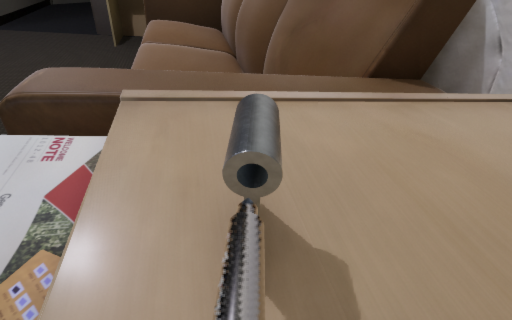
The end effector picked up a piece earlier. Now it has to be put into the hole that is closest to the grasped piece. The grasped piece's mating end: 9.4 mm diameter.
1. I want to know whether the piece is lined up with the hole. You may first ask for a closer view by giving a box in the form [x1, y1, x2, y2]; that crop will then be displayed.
[170, 130, 360, 320]
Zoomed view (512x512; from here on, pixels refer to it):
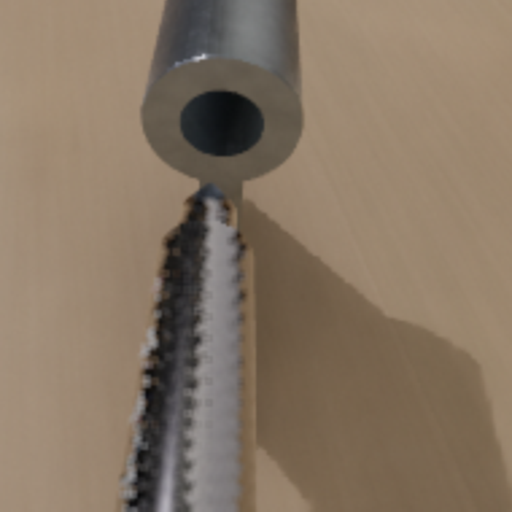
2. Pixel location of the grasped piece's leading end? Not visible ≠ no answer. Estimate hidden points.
(210, 187)
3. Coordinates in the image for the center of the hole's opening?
(221, 124)
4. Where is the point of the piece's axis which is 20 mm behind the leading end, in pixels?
(200, 320)
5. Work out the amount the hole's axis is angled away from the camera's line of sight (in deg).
39
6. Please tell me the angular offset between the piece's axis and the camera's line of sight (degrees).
35
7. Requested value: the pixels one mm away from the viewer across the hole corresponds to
6.0
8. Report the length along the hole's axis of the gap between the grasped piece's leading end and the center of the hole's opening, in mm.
14.7
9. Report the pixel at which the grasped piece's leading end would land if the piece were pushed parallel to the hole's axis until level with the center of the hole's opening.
(217, 106)
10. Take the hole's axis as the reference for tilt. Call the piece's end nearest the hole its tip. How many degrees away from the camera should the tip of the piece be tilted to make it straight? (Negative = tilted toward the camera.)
-9°
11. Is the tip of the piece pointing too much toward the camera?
No
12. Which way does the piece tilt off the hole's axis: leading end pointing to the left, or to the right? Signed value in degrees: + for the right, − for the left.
-1
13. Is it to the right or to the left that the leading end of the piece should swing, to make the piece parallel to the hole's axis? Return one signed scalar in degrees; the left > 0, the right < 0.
-1
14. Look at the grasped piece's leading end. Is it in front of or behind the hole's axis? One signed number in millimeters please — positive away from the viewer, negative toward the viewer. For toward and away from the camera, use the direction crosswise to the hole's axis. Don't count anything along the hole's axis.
-2.9
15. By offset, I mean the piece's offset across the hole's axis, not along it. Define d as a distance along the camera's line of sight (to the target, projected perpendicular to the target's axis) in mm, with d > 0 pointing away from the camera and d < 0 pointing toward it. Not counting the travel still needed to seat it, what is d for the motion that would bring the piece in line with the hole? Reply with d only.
2.9
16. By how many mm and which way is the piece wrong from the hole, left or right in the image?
0.7 mm left
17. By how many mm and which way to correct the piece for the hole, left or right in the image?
0.7 mm right
